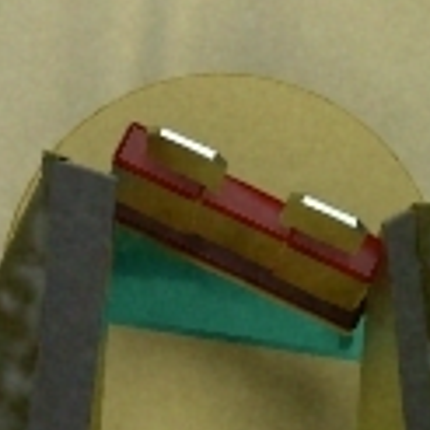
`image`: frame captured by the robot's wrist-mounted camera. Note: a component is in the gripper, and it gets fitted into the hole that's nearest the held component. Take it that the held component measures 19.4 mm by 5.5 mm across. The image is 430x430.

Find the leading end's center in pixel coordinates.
(238, 240)
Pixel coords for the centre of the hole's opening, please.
(225, 288)
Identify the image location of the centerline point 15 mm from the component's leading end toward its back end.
(254, 193)
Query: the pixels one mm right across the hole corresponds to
12.9
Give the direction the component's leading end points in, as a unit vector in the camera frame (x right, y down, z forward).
[-0.10, 0.23, 0.97]
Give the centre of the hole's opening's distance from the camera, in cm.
17.4 cm
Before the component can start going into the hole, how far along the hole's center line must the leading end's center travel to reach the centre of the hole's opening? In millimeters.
Can't tell exactly from nearly end-on: probably 20 to 38 mm. A look from the side would settle it.
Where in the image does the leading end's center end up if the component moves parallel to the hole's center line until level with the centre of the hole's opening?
(218, 288)
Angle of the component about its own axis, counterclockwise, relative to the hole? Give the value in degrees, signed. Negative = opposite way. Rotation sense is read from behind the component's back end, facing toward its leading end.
-17
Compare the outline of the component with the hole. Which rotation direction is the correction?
Counterclockwise
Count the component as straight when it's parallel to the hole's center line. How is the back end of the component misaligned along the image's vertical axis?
Tilted up
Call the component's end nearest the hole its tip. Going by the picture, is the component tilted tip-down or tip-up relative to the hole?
tip-down
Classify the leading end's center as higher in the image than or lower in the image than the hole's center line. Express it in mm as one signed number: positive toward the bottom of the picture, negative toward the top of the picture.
0.0
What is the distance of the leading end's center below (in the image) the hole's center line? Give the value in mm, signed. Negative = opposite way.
0.0
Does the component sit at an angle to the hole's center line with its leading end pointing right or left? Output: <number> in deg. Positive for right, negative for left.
0
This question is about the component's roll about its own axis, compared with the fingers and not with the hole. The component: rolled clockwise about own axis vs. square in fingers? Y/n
Yes
